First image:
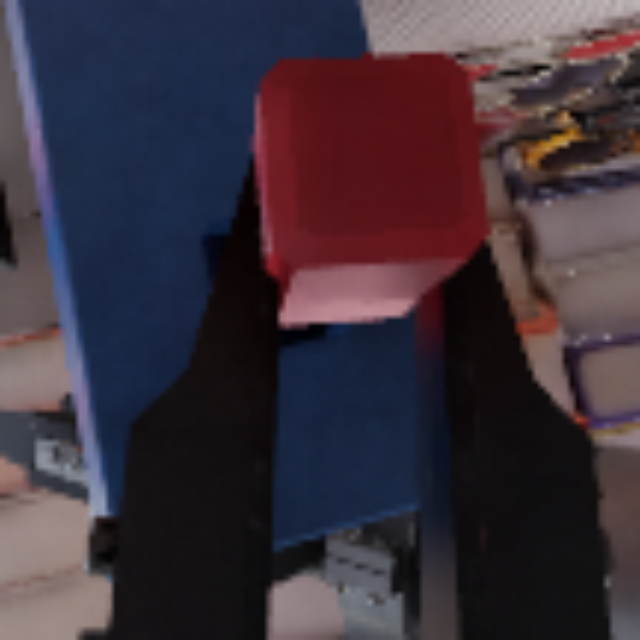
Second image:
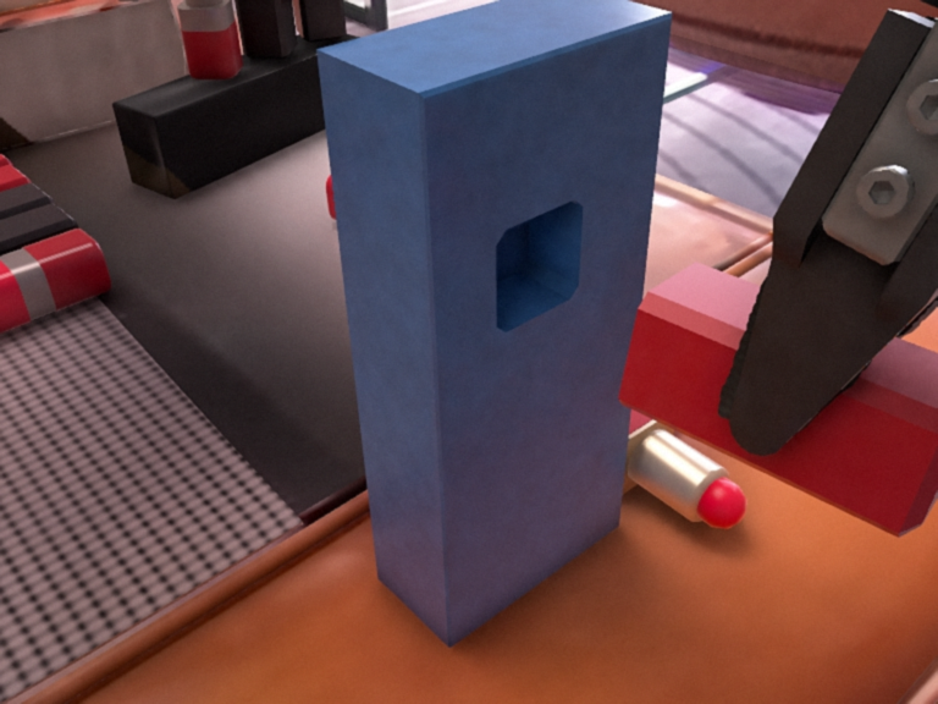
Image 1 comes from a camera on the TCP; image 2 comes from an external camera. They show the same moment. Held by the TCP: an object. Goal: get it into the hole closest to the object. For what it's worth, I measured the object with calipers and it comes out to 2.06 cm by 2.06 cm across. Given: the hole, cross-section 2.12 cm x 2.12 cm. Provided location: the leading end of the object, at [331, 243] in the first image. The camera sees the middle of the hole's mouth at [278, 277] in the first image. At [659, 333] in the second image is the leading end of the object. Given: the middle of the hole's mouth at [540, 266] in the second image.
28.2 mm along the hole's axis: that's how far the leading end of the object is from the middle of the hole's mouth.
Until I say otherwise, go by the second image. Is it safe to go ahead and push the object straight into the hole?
Not yet. Tilt the object's rear end 5° down in the image and 10° closer to the camera, pivoting on its leading end. Turn it 9° counterclockwise, as seen from its rear end. Then push it straight in.
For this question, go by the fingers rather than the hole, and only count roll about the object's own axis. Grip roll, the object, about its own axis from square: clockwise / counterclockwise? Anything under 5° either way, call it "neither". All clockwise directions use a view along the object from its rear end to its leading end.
counterclockwise
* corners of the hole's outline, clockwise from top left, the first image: [197, 223], [326, 200], [357, 330], [226, 359]
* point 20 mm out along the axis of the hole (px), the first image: [311, 254]
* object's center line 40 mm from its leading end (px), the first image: [367, 168]
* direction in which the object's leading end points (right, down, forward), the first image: [-0.10, 0.30, 0.95]
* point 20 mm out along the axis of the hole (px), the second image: [622, 311]
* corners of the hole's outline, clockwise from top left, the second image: [496, 234], [583, 195], [578, 295], [496, 337]
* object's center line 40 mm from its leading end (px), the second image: [908, 439]
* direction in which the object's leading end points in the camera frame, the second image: [-0.78, -0.39, 0.50]
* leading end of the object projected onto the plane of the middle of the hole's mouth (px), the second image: [538, 267]
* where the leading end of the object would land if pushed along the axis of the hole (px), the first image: [281, 277]
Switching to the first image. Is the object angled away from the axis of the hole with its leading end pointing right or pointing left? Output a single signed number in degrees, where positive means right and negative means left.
11
